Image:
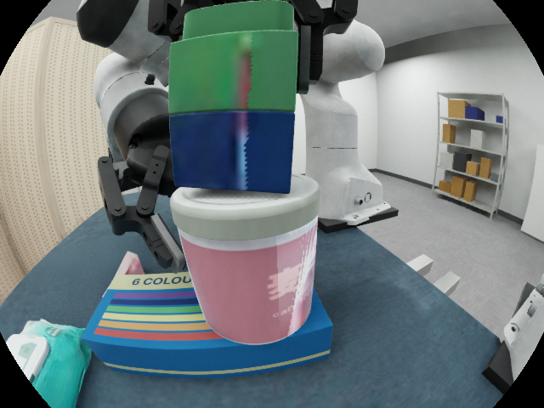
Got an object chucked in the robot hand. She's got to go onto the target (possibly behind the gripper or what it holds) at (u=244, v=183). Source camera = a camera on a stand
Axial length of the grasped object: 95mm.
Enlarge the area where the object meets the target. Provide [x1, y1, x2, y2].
[100, 10, 360, 270]
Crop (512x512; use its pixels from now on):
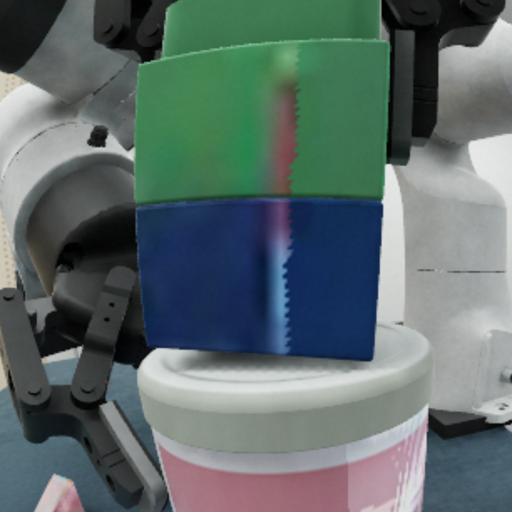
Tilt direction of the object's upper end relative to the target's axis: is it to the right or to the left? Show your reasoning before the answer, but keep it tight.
Lower end at [278, 320]
50 mm back along its center line: [279, 160]
If it were straight, that would be at [269, 163]
The difference has a component of 10.0 px to the right
At about 3.34 px/mm, that's 10.0 / 3.34 = 3.0 mm
Its upper end leans asin(3.0 / 50) = 3° that way, so its lower end points to the left
Final answer: Right
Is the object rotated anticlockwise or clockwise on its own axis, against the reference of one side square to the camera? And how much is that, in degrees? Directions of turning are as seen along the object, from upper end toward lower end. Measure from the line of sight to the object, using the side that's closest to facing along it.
Clockwise, 14°
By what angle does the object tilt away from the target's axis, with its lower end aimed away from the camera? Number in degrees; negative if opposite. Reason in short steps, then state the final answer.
If it were straight, the object would be seen about 80° from end-on
It's seen about 74° from end-on
Its upper end leans 80 - 74 = 6° nearer to the camera, so its lower end points further from the camera
Final answer: 6
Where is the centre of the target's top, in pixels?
[283, 342]
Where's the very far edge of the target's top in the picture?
[281, 317]
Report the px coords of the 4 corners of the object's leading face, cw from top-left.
[145, 349], [223, 296], [376, 303], [373, 363]
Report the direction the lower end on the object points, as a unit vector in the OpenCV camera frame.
[-0.04, 0.91, 0.42]
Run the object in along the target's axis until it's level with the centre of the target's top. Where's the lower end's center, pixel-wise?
[280, 341]
